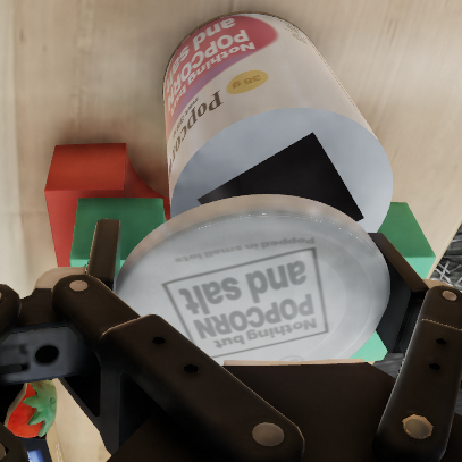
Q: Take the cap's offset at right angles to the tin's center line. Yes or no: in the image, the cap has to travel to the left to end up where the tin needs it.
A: No
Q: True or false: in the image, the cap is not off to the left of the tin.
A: False
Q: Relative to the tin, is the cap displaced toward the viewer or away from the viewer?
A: Away from the viewer
